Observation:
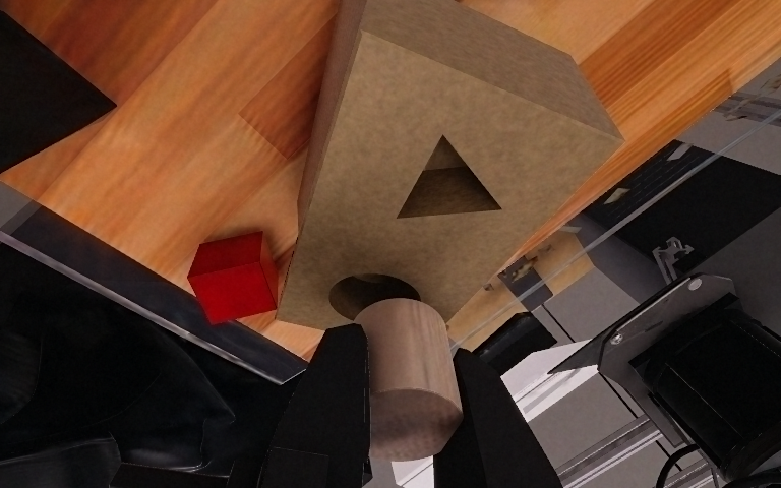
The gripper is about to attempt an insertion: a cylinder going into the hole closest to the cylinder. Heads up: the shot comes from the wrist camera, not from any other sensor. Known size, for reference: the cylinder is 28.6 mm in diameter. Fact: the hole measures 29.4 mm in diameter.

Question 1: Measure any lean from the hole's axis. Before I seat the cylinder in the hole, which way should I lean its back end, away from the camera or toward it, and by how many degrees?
Away from the camera, by 16 degrees.

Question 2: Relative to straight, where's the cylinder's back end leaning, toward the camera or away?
It's leaning toward the camera.

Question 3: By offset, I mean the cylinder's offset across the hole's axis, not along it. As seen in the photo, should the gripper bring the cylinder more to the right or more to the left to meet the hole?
It should bring it more to the left.

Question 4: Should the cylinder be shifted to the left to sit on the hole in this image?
Yes

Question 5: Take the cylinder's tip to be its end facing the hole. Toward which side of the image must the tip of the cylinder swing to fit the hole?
Right

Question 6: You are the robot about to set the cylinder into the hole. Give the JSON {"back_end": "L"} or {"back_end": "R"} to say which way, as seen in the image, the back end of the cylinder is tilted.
{"back_end": "R"}
